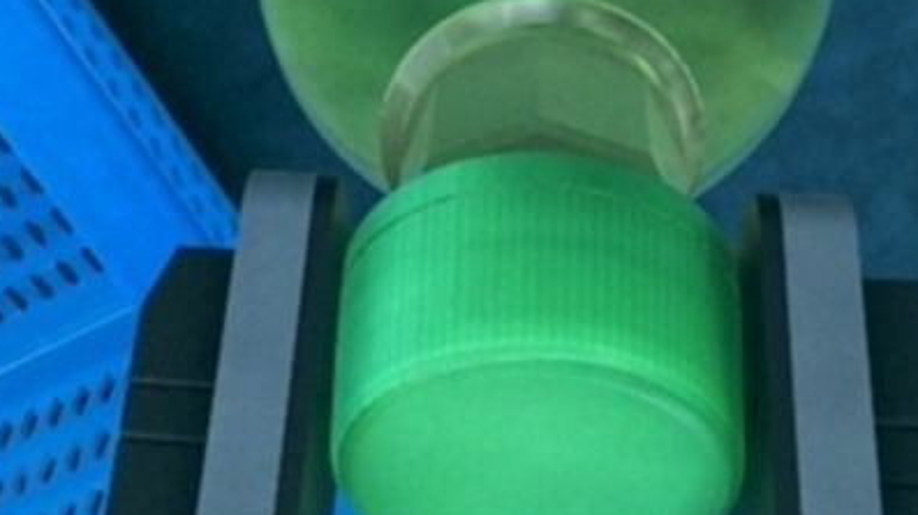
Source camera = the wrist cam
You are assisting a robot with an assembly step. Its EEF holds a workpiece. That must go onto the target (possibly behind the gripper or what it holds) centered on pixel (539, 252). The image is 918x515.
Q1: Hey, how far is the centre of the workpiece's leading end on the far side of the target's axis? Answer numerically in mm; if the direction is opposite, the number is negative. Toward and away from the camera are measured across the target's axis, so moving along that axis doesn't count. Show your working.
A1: Leading end at [538, 287], target at [539, 252]
Gap along the axis ≈ 9.5 mm
Pushed straight on, it lands at [538, 223]
Its miss has a component of 29.1 px towards the camera
Scale that way ≈ 10.14 px/mm
Offset = 29.1 / 10.14 = 2.9 mm
Answer: -2.9
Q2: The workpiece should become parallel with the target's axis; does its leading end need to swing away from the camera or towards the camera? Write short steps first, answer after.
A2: Leading end at [538, 287]
10 mm back along its center line: [536, 390]
If it were straight, that would be at [538, 364]
The difference has a component of 29.1 px away from the camera
At about 10.97 px/mm, that's 29.1 / 10.97 = 2.7 mm
Its back end leans asin(2.7 / 10) = 16° that way, so its leading end points towards the camera
Answer: away
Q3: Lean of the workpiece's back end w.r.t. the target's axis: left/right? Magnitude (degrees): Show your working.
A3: Leading end at [538, 287]
10 mm back along its center line: [536, 390]
If it were straight, that would be at [538, 364]
The difference has a component of 1.9 px left
At about 13.69 px/mm, that's 1.9 / 13.69 = 0.1 mm
Its back end leans asin(0.1 / 10) = 1° that way, so its leading end points right
Answer: left, 1°
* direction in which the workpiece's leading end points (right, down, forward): [0.09, -0.70, 0.71]
